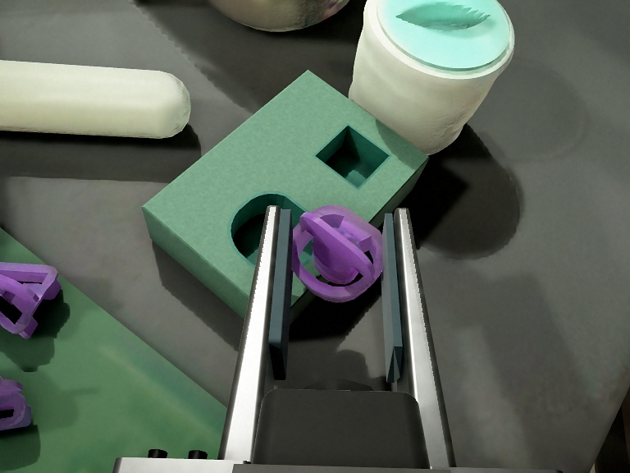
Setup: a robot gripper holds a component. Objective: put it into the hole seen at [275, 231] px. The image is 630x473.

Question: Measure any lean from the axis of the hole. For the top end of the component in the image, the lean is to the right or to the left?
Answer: left
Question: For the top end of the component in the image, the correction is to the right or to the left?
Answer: right
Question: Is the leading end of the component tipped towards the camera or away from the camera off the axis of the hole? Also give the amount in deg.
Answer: away, 6 degrees
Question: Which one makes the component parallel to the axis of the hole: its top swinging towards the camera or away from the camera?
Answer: away
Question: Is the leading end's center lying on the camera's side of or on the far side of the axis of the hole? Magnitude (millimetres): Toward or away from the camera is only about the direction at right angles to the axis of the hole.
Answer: camera's side, 11.5 mm
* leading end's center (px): [336, 263]
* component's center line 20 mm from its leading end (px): [337, 238]
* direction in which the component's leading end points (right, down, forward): [0.02, 0.40, 0.92]
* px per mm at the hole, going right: 2.9
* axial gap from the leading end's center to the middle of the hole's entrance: 11.8 mm
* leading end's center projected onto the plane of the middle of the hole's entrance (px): [330, 277]
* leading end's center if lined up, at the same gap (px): [278, 214]
